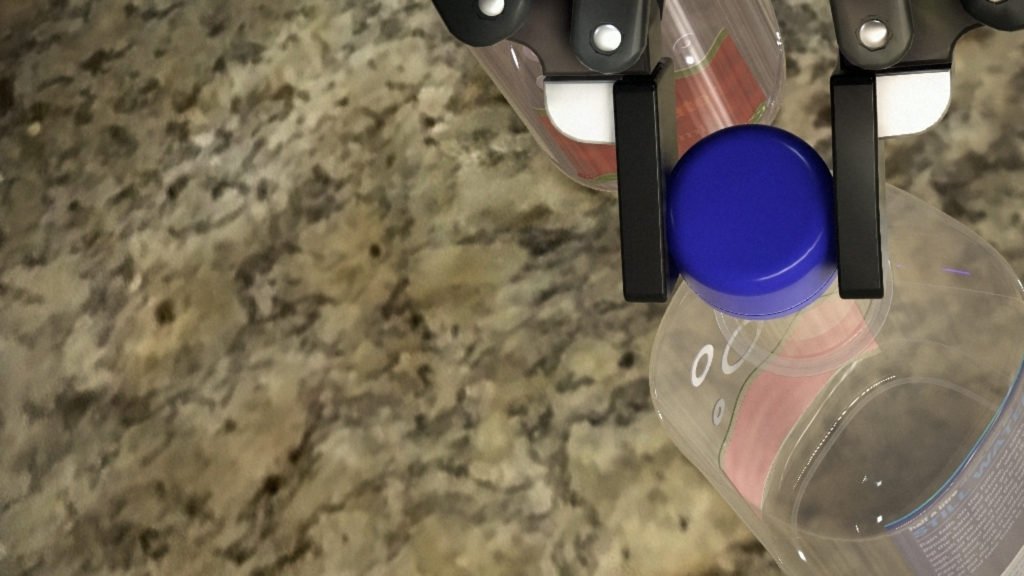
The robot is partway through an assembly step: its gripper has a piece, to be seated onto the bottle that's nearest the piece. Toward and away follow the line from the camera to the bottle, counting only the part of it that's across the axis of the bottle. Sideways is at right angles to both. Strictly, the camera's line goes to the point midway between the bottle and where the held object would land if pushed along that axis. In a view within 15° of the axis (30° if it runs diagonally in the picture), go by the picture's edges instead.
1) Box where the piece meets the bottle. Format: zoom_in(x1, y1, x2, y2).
zoom_in(640, 100, 930, 390)
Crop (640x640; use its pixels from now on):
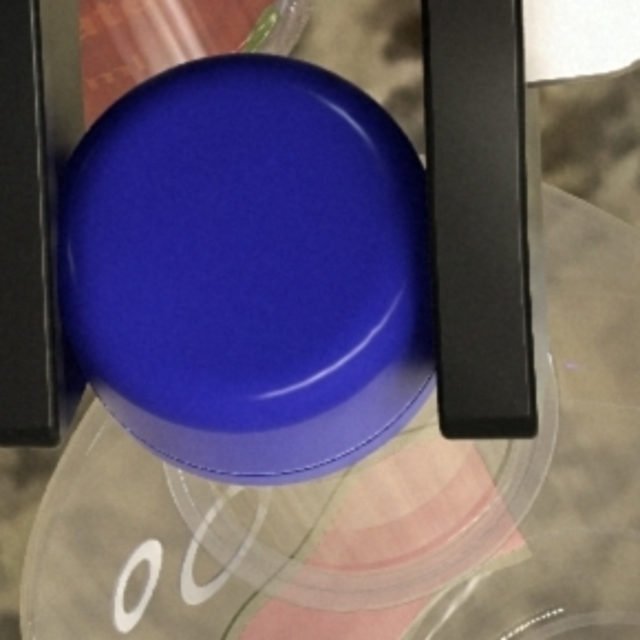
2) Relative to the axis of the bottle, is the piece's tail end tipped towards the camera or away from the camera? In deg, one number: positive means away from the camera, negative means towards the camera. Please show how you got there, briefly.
If it were straight, the piece would be seen about 24° from end-on
It's seen about 15° from end-on
Its tail end leans 24 - 15 = 9° towards the camera, so its lower end points away from the camera
Final answer: -9
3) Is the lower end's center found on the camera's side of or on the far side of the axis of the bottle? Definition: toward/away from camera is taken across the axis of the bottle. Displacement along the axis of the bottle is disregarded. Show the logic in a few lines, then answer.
Lower end at (265, 295), bottle at (306, 327)
Gap along the axis ≈ 3.1 mm
Pushed straight on, it lands at (274, 309)
Its miss has a component of 31.6 px away from the camera
Scale that way ≈ 12.0 px/mm
Offset = 31.6 / 12.0 = 2.6 mm
Final answer: Far side
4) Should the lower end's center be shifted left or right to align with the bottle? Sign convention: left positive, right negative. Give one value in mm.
-1.4
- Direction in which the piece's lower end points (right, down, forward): [0.20, 0.22, 0.95]
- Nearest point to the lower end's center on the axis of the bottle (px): (298, 313)
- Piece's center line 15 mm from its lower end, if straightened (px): (224, 225)
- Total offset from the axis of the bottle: 3.0 mm
